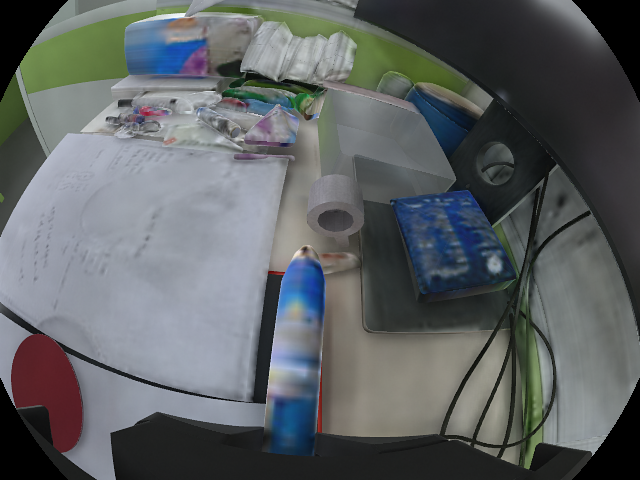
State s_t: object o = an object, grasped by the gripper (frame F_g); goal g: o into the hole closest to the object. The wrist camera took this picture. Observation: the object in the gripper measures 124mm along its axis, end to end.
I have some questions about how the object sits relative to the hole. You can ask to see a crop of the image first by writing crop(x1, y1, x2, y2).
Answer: crop(130, 100, 420, 390)
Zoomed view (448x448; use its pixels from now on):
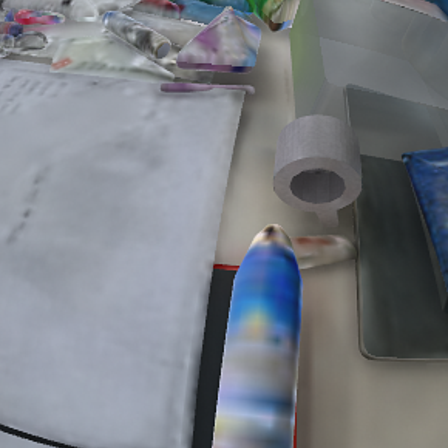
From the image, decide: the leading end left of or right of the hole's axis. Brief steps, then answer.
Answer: Leading end at (274, 228), hole at (317, 187)
Gap along the axis ≈ 31.4 mm
Pushed straight in, it lands at (280, 165)
Its miss has a component of 38.5 px left
Scale that way ≈ 2.28 px/mm
Offset = 38.5 / 2.28 = 16.9 mm
=> Left
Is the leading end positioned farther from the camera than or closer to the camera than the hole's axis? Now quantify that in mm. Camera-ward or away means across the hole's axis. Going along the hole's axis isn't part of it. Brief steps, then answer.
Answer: Leading end at (274, 228), hole at (317, 187)
Gap along the axis ≈ 31.4 mm
Pushed straight in, it lands at (280, 165)
Its miss has a component of 19.6 px closer to the camera
Scale that way ≈ 1.47 px/mm
Offset = 19.6 / 1.47 = 13.3 mm
=> 13.3 mm closer
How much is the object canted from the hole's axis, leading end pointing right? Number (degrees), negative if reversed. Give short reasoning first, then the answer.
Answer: Leading end at (274, 228)
50 mm back along its center line: (260, 360)
If it were straight, that would be at (262, 361)
The difference has a component of 2.6 px left
At about 3.15 px/mm, that's 2.6 / 3.15 = 0.8 mm
Its back end leans asin(0.8 / 50) = 1° that way, so its leading end points right
=> 1
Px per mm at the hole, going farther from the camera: 1.4
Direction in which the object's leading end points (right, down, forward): [0.07, -0.83, 0.56]
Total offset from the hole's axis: 21.6 mm
